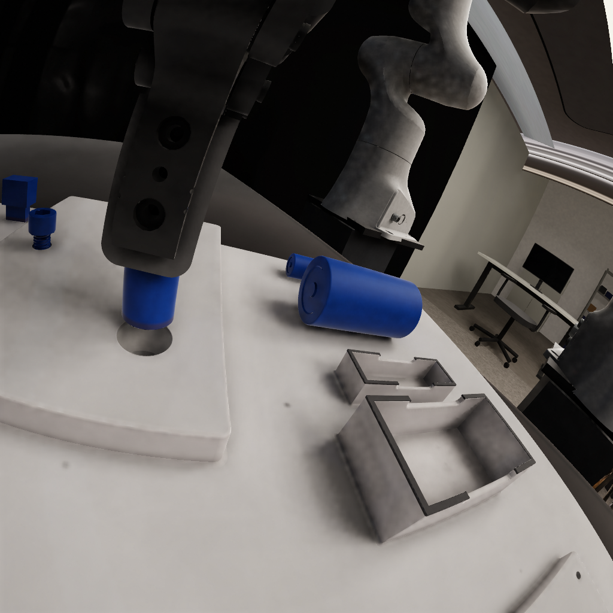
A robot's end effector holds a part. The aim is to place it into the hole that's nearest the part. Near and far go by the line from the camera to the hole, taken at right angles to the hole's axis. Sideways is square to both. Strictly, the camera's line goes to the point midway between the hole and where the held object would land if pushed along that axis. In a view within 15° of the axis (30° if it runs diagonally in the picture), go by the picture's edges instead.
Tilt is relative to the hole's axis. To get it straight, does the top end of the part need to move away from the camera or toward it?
Toward

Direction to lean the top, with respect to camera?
Toward the camera.

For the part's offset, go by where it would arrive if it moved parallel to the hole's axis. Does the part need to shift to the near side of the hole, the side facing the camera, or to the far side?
near

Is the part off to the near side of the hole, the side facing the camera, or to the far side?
far
